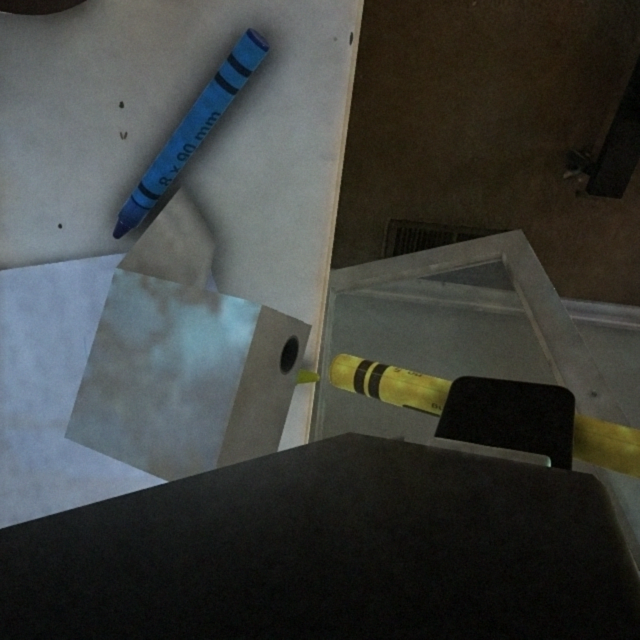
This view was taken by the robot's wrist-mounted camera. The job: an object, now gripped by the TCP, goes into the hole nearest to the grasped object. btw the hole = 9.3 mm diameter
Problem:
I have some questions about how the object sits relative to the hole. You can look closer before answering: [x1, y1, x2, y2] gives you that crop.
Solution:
[180, 250, 450, 520]
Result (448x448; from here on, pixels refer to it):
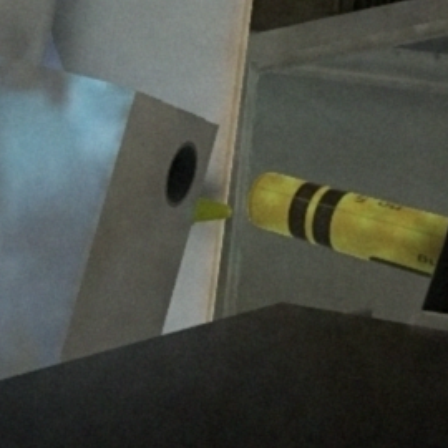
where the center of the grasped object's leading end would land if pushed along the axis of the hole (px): (169, 172)
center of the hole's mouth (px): (181, 174)
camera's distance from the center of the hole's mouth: 13.9 cm
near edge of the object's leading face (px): (247, 194)
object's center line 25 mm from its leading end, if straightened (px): (431, 246)
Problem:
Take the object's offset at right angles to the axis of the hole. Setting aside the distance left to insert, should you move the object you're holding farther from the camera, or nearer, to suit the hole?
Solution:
Farther
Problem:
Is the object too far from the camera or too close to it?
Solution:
Too close to the camera, by 4 mm.
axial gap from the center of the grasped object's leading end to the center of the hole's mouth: 15 mm
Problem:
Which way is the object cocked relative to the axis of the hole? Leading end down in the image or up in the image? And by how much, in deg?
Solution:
0°
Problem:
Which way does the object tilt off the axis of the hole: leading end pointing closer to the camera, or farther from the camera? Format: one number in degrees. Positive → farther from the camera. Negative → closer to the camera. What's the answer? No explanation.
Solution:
13
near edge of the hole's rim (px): (169, 170)
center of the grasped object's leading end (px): (262, 198)
